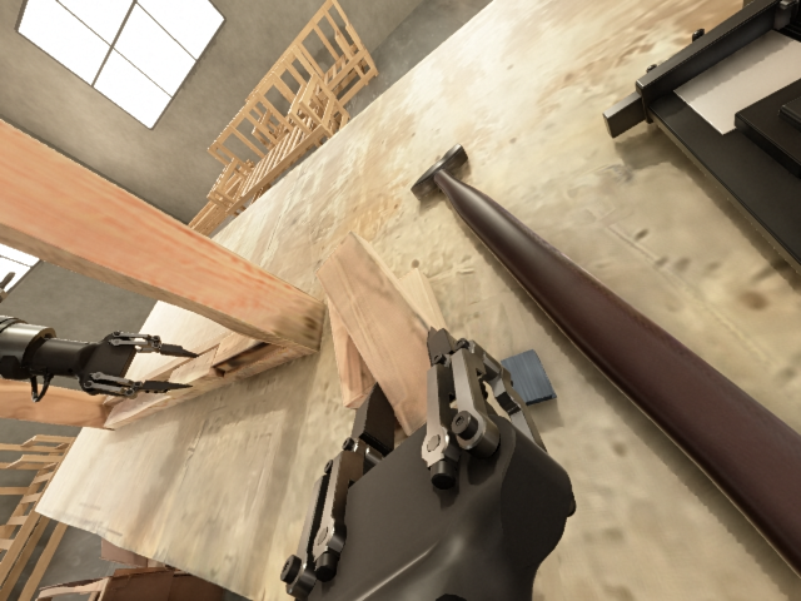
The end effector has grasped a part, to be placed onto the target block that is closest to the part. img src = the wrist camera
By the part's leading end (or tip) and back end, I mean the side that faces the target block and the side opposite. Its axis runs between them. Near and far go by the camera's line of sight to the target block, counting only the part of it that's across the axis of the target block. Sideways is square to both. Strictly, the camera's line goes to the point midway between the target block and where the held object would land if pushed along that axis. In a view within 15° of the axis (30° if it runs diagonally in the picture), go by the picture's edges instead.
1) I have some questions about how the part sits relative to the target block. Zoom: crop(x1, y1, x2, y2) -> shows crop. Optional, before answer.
crop(210, 160, 590, 540)
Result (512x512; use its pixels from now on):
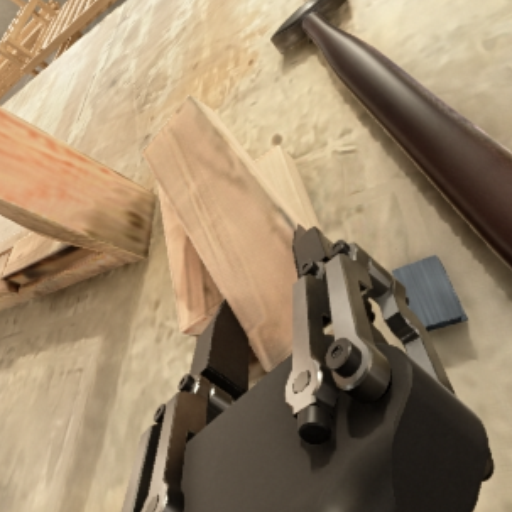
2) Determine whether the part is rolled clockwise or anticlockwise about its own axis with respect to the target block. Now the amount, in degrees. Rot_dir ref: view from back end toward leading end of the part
14° anticlockwise
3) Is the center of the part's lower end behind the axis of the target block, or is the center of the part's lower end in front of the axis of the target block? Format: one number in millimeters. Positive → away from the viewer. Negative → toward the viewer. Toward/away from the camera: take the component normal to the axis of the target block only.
+2.1
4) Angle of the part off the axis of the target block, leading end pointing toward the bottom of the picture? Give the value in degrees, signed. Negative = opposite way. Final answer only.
-9
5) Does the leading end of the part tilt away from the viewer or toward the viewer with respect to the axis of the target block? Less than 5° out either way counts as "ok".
away
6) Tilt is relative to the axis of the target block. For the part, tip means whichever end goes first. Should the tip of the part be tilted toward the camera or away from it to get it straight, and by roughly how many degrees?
Toward the camera, 12°
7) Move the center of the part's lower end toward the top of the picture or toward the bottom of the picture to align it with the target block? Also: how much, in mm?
1.3 mm down
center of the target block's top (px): (278, 241)
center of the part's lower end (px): (244, 216)
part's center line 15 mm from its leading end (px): (229, 211)
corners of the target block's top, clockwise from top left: (231, 175), (278, 143), (355, 350), (277, 382)
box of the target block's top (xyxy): [231, 143, 355, 382]
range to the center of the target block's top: 24.4 cm
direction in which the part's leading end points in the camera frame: [0.52, 0.24, 0.82]
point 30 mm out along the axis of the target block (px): (251, 224)
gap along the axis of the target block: 36.3 mm
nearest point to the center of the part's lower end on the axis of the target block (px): (245, 219)
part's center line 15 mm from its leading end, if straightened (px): (228, 206)
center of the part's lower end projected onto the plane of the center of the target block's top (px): (277, 238)
